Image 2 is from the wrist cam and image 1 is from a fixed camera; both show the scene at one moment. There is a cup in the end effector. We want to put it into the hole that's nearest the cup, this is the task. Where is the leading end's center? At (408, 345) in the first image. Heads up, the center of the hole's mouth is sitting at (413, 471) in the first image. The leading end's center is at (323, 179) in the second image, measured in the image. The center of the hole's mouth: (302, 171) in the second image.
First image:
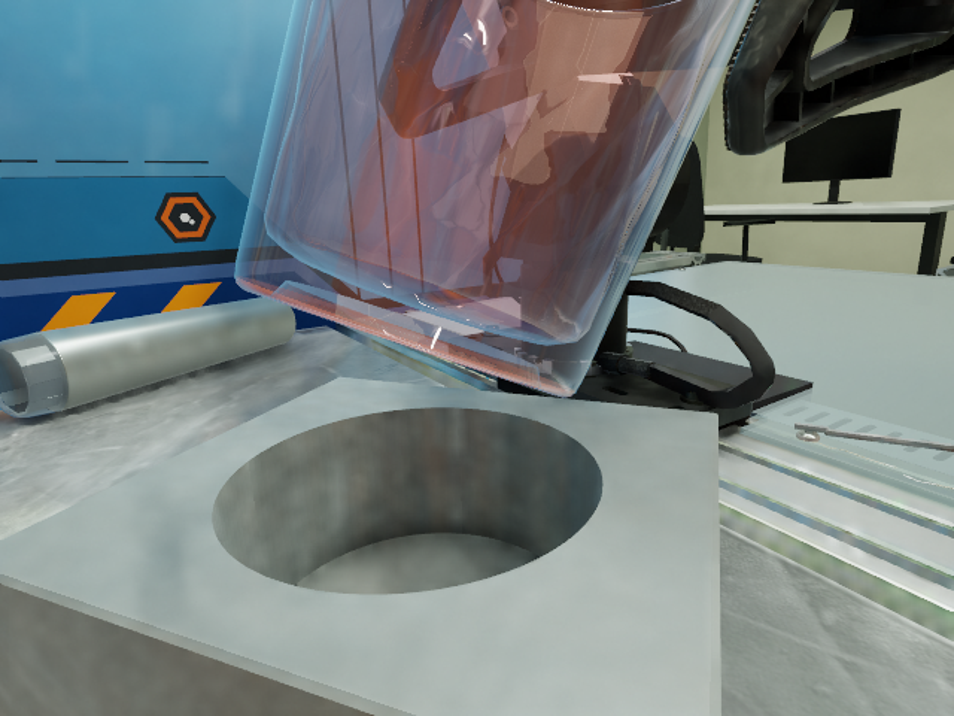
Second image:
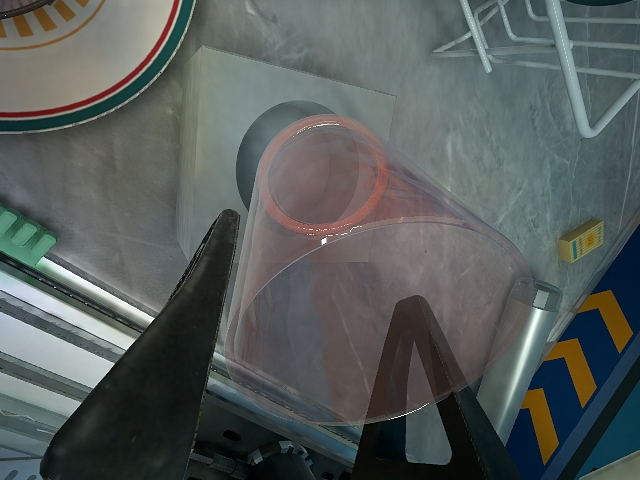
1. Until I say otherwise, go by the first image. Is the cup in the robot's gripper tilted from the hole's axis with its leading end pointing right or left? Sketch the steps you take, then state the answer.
Leading end at (408, 345)
50 mm back along its center line: (497, 83)
If it were straight, that would be at (387, 32)
The difference has a component of 113.9 px right
At about 5.94 px/mm, that's 113.9 / 5.94 = 19.2 mm
Its back end leans asin(19.2 / 50) = 23° that way, so its leading end points left
Final answer: Left
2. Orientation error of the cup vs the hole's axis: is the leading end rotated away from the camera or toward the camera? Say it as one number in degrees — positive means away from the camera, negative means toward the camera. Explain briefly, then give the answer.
If it were straight, the cup would be seen about 76° from end-on
It's seen about 91° from end-on
Its back end leans 91 - 76 = 15° away from the camera, so its leading end points toward the camera
Final answer: -15
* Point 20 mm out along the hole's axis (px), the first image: (406, 369)
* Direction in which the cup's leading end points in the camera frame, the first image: [-0.32, 0.95, -0.03]
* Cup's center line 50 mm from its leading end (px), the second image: (347, 244)
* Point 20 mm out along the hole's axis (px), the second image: (320, 175)
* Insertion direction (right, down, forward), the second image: [-0.45, -0.25, 0.85]
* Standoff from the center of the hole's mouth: 24.1 mm
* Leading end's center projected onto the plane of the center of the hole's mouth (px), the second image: (302, 173)
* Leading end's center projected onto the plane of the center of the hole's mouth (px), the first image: (416, 469)
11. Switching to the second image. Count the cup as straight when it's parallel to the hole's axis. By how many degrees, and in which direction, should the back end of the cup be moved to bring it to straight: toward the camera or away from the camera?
11°, away from the camera
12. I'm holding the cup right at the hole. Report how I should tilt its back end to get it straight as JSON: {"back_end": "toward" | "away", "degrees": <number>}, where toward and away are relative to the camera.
{"back_end": "away", "degrees": 11}
